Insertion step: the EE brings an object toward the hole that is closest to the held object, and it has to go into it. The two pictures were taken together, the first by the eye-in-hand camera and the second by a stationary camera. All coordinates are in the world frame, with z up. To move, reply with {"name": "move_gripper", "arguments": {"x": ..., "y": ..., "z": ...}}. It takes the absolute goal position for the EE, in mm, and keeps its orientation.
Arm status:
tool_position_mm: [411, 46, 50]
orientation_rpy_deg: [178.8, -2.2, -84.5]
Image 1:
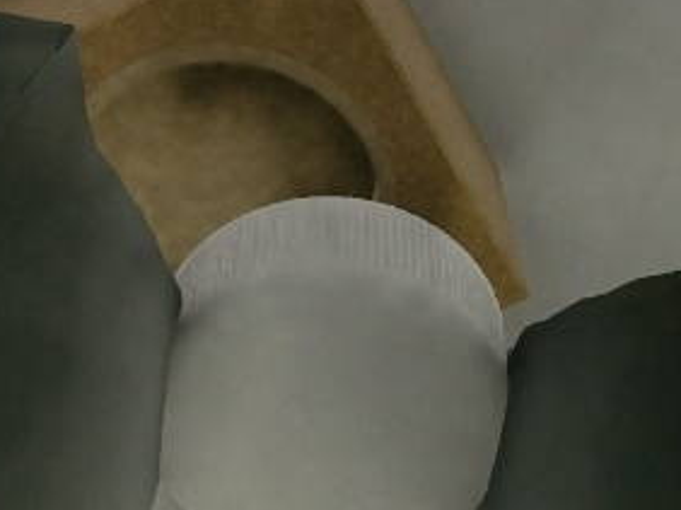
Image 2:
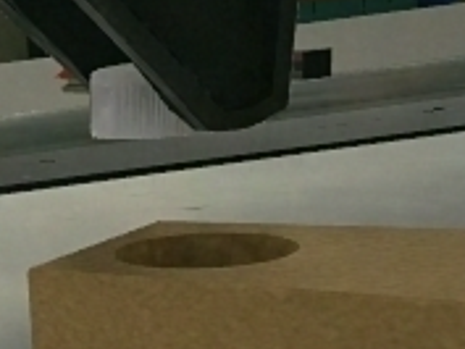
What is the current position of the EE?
[411, 46, 50]
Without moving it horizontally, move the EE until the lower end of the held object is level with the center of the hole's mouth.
{"name": "move_gripper", "arguments": {"x": 411, "y": 46, "z": 30}}
